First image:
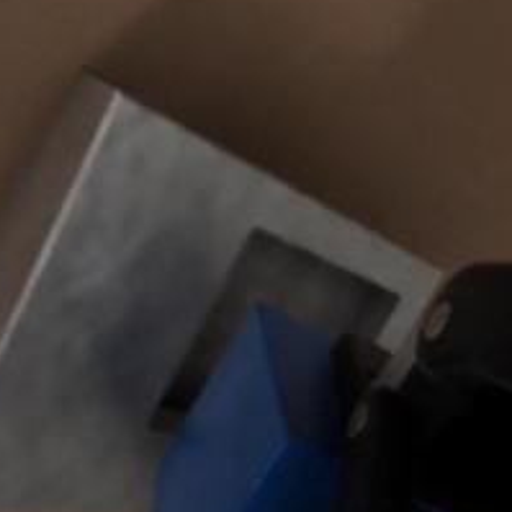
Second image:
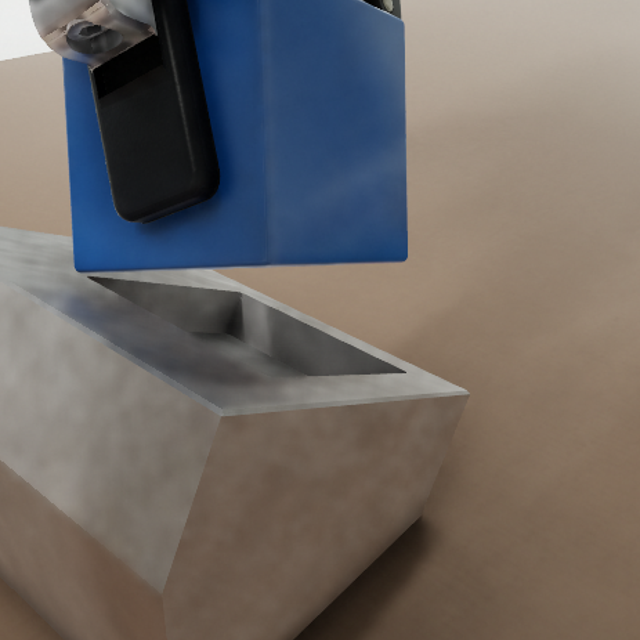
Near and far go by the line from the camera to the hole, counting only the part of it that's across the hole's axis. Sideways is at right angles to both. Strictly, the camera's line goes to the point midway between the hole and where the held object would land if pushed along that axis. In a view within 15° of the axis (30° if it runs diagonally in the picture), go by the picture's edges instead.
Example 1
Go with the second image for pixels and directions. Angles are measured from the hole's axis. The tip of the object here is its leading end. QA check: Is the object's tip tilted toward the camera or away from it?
The tip is tilted 8° toward the camera.

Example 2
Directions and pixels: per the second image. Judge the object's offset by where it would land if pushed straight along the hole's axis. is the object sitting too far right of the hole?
no

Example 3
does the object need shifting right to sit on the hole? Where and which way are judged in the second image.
yes

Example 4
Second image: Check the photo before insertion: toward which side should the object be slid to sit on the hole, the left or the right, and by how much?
The right, 5.2 mm

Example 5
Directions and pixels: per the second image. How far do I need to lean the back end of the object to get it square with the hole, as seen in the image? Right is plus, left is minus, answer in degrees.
20°

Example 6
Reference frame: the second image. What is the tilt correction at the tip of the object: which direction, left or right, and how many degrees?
Left, 20°

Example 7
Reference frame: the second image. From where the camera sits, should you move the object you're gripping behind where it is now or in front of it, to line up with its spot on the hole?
Behind

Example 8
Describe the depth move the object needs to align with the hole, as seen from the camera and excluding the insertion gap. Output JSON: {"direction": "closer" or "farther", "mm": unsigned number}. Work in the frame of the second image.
{"direction": "farther", "mm": 10.0}

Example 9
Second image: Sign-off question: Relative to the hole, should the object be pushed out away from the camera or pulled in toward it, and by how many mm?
Out away from the camera, 10.0 mm
